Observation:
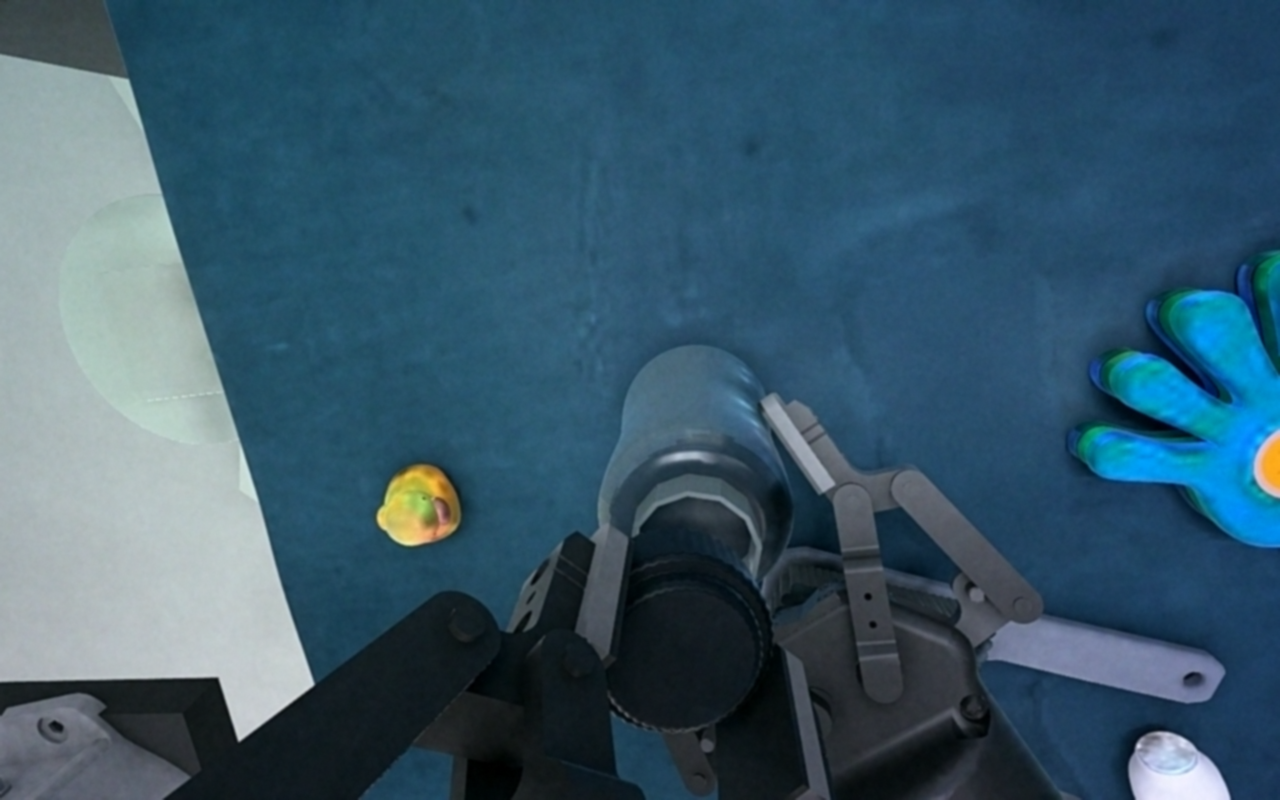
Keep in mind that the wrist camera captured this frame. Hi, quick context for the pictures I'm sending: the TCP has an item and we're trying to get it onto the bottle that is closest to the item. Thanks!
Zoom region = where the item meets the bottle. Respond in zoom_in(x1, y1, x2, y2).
zoom_in(470, 370, 850, 750)
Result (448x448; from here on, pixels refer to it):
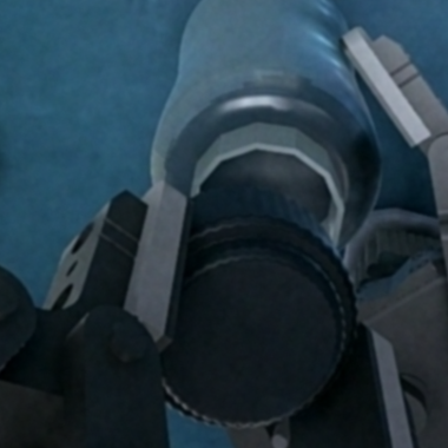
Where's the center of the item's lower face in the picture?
(234, 284)
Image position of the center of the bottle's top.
(264, 214)
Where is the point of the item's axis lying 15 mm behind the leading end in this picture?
(244, 325)
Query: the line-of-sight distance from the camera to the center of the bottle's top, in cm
19.1 cm
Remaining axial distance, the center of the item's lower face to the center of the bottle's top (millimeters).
28.6 mm
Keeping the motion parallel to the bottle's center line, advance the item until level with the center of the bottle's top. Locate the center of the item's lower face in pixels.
(240, 212)
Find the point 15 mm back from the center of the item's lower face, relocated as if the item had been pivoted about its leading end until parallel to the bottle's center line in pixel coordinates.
(230, 333)
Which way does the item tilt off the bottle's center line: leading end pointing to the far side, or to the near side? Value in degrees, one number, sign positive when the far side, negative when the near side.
6.5
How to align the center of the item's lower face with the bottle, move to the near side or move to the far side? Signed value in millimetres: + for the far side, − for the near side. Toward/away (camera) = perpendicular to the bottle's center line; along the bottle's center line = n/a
0.3
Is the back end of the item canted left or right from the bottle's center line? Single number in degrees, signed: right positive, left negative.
9.2
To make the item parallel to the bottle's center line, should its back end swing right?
no
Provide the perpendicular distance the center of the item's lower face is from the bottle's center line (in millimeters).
5.5
